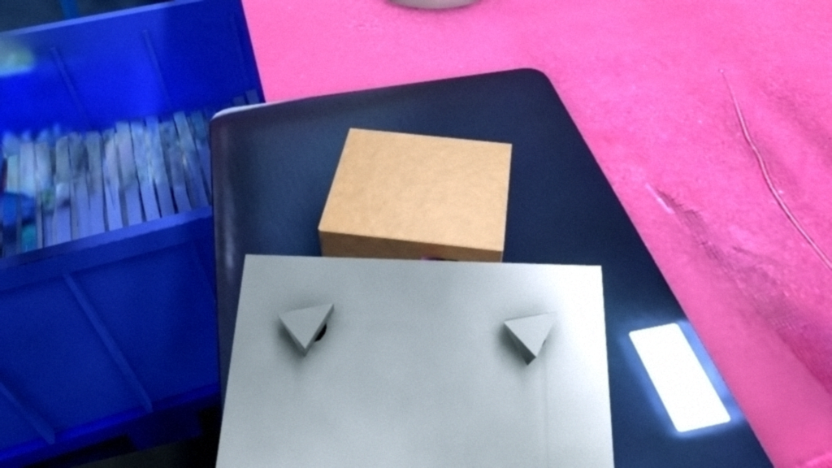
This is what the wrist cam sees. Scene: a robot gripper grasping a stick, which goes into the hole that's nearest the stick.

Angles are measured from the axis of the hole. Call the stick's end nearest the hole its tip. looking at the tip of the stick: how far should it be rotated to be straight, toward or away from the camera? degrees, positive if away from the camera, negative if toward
-10°

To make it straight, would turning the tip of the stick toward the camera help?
Yes

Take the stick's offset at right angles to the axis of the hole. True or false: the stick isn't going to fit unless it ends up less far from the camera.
False

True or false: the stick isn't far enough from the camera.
True
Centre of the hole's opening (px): (447, 268)
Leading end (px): (431, 258)
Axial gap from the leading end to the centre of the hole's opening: 0.5 mm
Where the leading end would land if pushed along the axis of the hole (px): (431, 257)
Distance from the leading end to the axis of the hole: 7.0 mm
